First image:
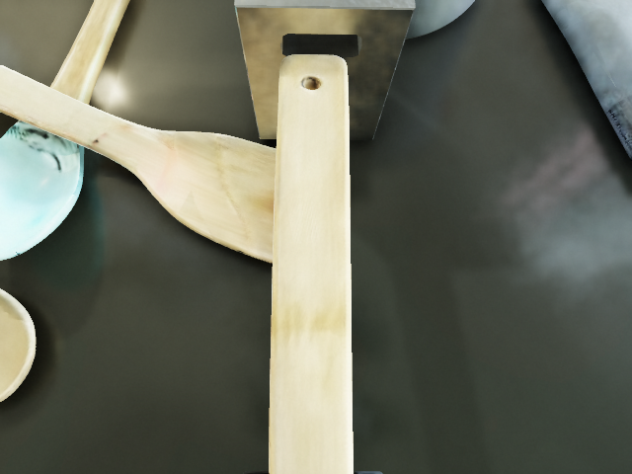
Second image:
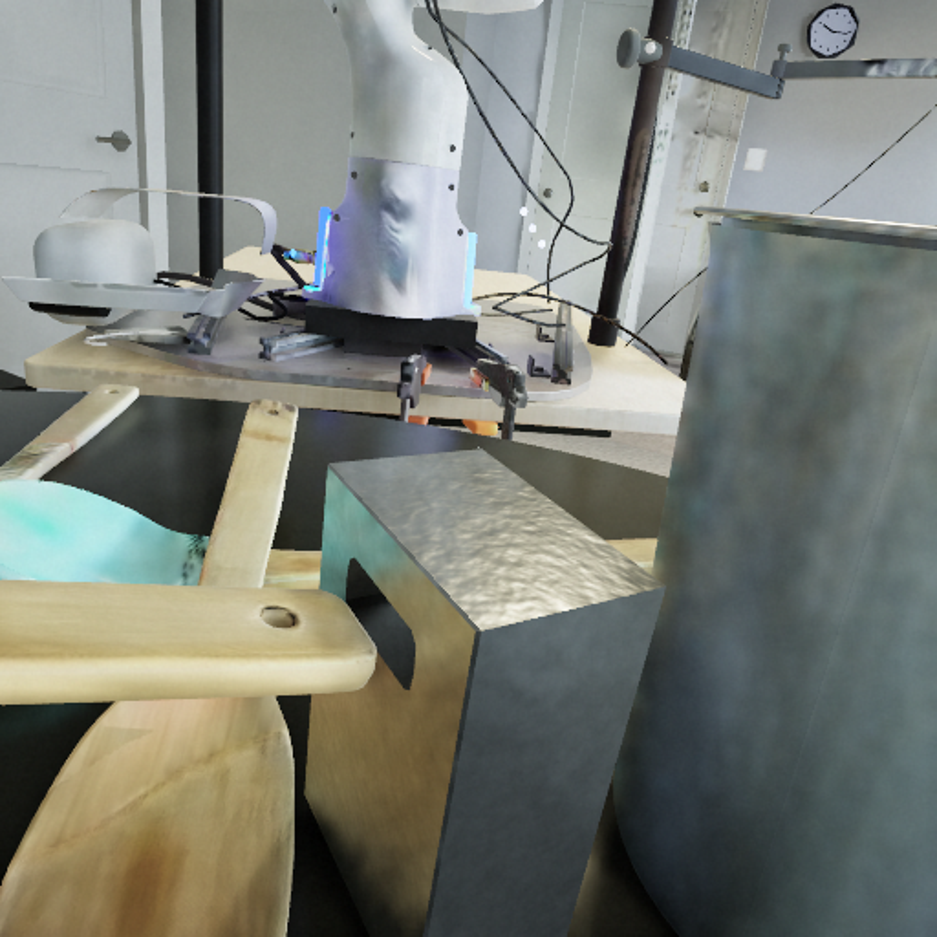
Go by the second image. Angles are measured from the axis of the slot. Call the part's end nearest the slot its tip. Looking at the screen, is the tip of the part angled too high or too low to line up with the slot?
Too low
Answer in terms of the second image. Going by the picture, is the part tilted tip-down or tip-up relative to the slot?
tip-down
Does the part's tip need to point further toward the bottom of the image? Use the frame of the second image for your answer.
No
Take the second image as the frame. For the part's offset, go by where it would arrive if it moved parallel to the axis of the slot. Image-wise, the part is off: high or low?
Low
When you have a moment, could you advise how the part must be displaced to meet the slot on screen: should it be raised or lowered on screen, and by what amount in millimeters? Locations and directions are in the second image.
Raised, 2.2 mm
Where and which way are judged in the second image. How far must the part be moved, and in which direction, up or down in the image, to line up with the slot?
2.2 mm up
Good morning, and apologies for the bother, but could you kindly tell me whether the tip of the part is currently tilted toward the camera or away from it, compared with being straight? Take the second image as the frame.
Away
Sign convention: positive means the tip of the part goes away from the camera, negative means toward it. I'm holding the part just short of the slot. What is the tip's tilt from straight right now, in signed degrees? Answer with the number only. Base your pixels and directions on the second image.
6
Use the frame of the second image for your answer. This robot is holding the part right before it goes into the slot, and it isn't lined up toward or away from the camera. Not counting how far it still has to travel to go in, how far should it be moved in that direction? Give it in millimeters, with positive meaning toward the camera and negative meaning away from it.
+5.4 mm
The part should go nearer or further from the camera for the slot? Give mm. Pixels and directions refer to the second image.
Nearer, 5.4 mm.
